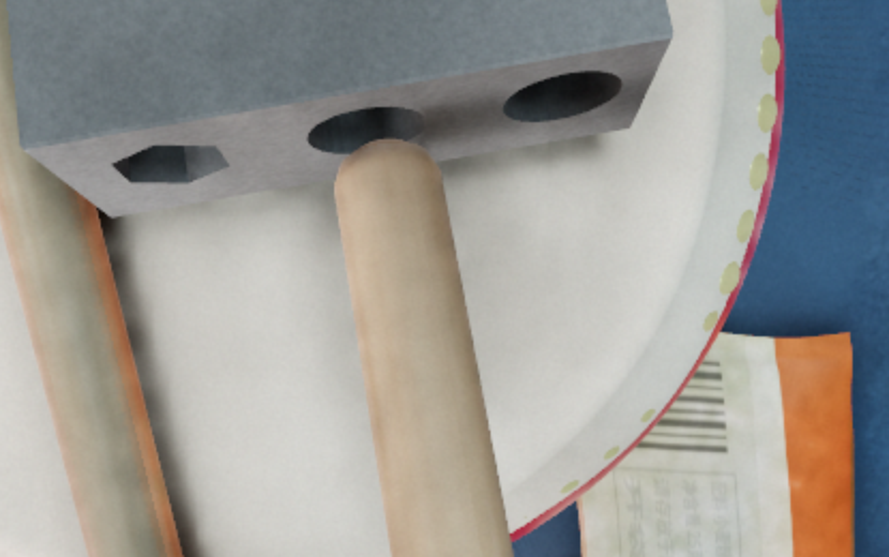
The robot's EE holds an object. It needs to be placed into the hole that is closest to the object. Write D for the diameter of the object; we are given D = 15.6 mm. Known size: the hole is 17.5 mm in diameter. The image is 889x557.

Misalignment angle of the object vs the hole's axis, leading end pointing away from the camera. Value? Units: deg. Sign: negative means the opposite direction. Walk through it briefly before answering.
If it were straight, the object would be seen about 70° from end-on
It's seen about 65° from end-on
Its back end leans 70 - 65 = 5° nearer to the camera, so its leading end points further from the camera
=> 5
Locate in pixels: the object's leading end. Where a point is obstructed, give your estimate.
[382, 150]
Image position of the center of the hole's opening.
[367, 131]
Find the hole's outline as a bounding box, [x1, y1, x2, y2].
[307, 106, 426, 153]
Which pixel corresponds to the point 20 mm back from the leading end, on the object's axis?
[404, 279]
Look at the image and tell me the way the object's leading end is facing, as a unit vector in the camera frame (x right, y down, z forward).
[-0.17, -0.94, 0.29]
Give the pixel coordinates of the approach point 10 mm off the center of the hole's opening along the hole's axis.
[377, 196]
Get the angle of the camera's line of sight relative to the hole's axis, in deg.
69
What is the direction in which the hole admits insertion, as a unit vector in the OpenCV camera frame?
[-0.16, -0.97, 0.20]
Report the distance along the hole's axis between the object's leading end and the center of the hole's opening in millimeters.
3.1 mm
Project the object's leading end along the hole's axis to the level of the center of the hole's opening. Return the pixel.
[379, 130]
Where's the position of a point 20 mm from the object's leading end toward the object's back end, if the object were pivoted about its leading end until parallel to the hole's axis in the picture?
[404, 283]
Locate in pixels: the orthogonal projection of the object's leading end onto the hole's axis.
[370, 151]
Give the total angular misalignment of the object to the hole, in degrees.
5
